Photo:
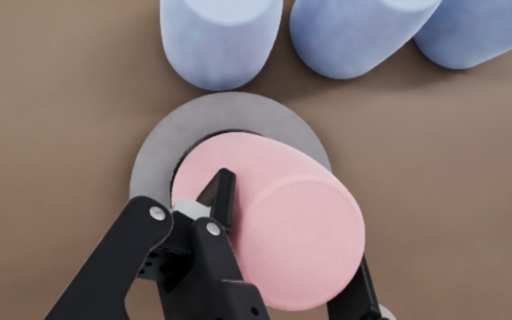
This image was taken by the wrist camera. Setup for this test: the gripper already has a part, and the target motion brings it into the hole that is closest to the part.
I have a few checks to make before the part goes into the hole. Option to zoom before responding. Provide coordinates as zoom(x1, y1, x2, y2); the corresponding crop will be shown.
zoom(130, 90, 360, 320)
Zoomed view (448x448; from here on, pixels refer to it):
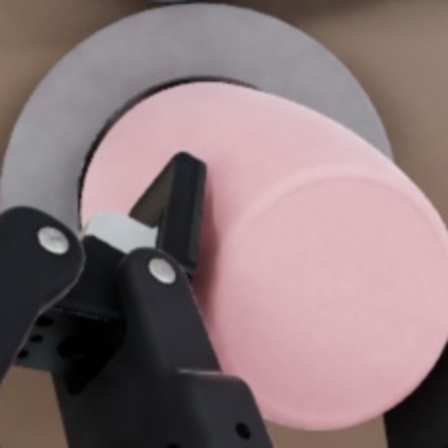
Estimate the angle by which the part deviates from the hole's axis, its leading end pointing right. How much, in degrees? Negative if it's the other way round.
-9
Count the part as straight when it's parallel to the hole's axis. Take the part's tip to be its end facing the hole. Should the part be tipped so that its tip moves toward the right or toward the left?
Its tip should move toward the right.
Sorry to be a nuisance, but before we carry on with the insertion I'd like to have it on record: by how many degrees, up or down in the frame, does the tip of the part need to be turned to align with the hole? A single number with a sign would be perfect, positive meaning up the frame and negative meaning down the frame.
-7°
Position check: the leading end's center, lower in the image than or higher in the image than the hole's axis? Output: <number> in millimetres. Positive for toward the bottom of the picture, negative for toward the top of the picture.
0.6
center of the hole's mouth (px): (205, 202)
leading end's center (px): (207, 206)
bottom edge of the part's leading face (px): (203, 329)
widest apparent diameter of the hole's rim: 256 px
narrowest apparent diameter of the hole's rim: 252 px
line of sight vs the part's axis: 17°
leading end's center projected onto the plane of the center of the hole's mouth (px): (203, 204)
